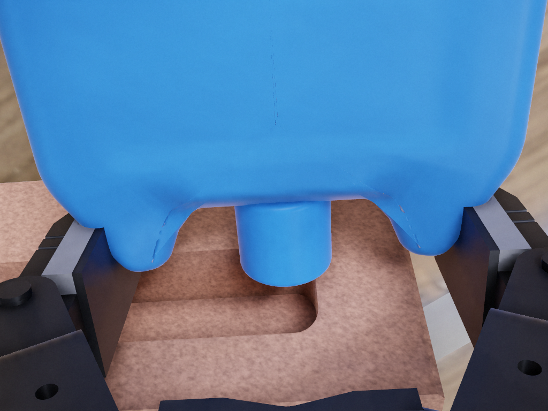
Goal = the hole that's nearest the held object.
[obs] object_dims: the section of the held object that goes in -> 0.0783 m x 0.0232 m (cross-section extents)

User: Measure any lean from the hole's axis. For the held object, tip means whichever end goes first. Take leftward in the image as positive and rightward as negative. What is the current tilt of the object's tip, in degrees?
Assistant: 3°
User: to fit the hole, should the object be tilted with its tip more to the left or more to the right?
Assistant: right
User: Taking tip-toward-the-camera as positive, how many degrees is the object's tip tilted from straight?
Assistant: 11 degrees
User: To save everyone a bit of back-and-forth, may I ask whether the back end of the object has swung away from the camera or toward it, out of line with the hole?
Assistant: Away
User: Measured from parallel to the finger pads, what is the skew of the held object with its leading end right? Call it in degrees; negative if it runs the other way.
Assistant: 0
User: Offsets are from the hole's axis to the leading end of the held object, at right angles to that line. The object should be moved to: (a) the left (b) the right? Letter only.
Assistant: a
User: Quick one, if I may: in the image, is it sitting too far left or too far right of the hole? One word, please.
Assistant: right
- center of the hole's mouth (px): (137, 295)
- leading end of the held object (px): (286, 260)
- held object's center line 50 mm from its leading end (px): (272, 24)
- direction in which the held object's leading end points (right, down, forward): [0.06, 0.86, 0.51]
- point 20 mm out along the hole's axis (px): (116, 232)
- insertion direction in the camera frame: [0.07, 0.74, 0.67]
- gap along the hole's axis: 9 mm
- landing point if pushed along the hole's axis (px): (288, 288)
